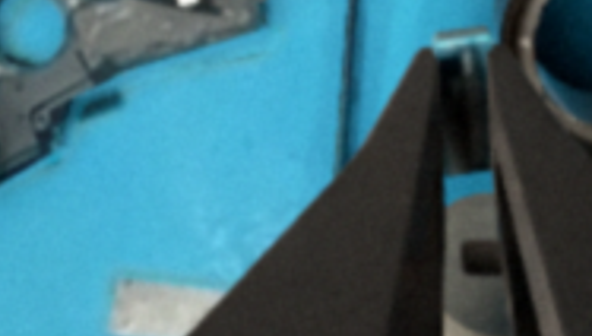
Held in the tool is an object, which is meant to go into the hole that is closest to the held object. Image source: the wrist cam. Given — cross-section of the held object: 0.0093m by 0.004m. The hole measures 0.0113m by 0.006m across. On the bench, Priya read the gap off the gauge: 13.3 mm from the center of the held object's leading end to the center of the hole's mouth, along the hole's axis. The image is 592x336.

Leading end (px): (468, 166)
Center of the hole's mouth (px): (495, 257)
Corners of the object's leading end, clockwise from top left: (440, 160), (492, 152), (497, 172), (443, 180)
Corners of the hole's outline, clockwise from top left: (461, 240), (525, 241), (530, 275), (463, 274)
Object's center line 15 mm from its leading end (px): (465, 102)
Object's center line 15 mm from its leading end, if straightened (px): (471, 100)
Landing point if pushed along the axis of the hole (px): (466, 219)
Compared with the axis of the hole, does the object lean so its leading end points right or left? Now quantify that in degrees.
Right, 3.6°
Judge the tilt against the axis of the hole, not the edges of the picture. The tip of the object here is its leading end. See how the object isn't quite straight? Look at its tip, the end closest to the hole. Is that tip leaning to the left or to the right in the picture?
Right
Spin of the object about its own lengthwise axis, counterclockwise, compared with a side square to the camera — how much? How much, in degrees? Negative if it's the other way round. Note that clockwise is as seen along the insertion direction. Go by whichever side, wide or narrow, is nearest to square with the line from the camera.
7.3
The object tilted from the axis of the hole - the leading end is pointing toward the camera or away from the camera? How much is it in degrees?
Away, 1.4°
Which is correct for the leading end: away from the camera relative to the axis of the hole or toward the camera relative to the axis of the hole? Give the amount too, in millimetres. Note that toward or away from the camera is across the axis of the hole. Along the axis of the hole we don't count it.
Away, 6.5 mm
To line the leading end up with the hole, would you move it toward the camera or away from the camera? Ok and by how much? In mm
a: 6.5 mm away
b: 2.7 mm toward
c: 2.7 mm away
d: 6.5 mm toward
d
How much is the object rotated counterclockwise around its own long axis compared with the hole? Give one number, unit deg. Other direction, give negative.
7.0
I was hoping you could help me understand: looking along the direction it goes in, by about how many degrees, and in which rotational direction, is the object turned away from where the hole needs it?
7.0° counterclockwise
